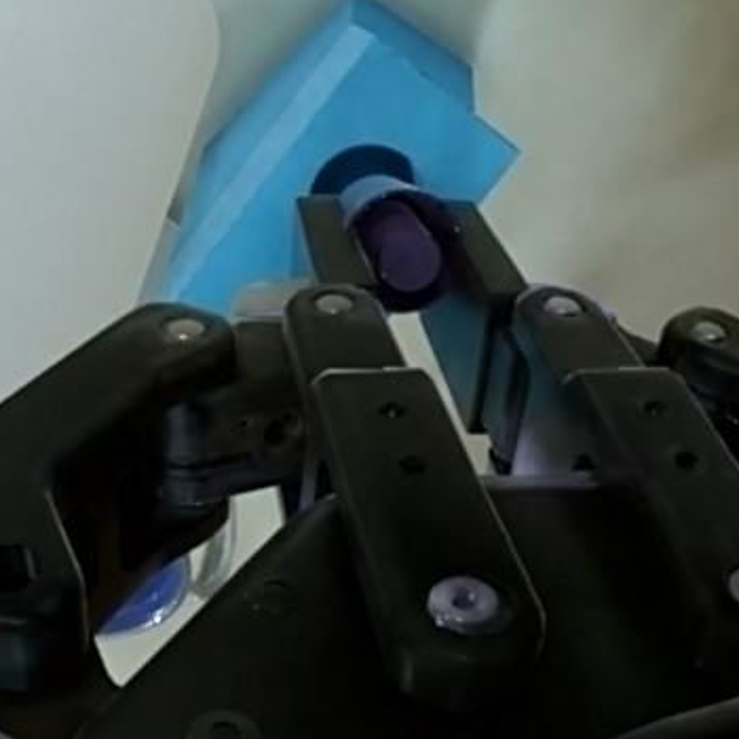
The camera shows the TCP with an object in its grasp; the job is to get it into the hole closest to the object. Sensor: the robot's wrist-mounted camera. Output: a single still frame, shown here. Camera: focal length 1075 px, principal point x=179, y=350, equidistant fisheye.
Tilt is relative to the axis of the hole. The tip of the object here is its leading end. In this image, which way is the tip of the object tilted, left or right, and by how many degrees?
Left, 3 degrees

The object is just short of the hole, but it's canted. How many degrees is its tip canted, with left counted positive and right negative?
+3°

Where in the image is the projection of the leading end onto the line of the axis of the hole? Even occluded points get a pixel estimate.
x=377, y=220

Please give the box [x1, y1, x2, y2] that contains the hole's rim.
[308, 144, 429, 263]

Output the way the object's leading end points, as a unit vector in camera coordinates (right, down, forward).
[0.01, -0.32, 0.95]

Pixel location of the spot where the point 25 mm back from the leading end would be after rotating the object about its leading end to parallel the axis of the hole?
x=398, y=261

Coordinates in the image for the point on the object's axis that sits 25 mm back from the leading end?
x=406, y=256

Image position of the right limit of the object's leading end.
x=422, y=221

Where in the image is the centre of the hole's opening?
x=369, y=204

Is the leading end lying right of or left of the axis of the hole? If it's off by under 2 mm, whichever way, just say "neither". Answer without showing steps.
neither

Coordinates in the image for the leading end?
x=376, y=221
